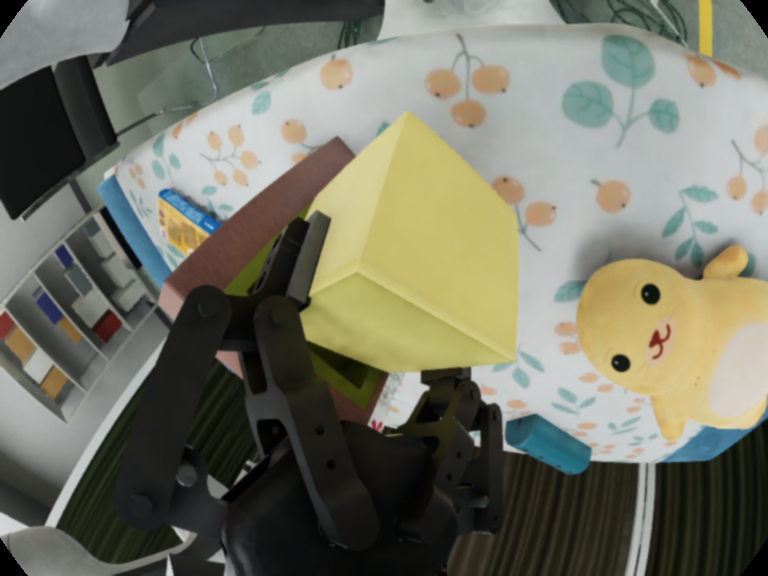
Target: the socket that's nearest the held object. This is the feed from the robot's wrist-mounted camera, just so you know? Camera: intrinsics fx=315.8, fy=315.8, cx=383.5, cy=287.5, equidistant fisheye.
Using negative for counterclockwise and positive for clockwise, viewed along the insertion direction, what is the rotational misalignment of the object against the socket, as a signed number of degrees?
-17°
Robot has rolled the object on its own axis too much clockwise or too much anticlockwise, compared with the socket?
anticlockwise
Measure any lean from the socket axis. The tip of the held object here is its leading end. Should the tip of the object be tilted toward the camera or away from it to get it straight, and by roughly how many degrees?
Toward the camera, 6°
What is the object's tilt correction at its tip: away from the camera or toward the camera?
The tip needs 6° toward the camera.
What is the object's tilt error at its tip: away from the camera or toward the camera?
The tip is off by 6° away from the camera.
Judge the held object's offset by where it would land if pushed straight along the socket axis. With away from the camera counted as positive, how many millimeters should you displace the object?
4.0 mm
